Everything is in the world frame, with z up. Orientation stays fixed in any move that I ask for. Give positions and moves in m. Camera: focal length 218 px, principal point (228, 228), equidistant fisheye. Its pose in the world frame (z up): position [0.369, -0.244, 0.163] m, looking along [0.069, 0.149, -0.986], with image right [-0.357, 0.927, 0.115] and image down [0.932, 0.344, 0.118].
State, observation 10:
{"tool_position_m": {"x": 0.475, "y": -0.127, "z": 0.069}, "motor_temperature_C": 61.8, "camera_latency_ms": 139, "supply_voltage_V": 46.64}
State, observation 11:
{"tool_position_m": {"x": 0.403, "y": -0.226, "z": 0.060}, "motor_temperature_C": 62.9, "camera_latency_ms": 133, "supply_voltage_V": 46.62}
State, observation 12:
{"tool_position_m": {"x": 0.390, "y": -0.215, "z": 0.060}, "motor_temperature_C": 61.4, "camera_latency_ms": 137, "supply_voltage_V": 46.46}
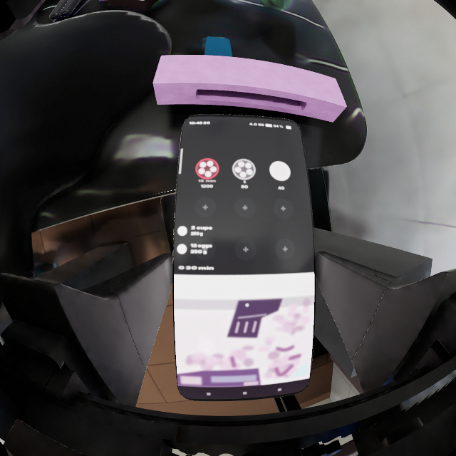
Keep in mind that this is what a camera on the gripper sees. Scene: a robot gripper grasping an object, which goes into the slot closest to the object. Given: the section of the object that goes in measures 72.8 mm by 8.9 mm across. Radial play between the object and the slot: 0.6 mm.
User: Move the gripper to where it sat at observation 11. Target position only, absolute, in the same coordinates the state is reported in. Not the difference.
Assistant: {"x": 0.403, "y": -0.226, "z": 0.060}
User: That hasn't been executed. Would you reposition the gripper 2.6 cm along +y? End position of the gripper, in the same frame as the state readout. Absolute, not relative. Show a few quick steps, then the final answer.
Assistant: Now at {"x": 0.390, "y": -0.215, "z": 0.060}
Move by {"x": 0.000, "y": 0.026, "z": 0.000}
x: 0.390 + 0.000 = 0.390
y: -0.215 + 0.026 = -0.189
z: 0.060 + 0.000 = 0.060
Answer: {"x": 0.390, "y": -0.189, "z": 0.060}
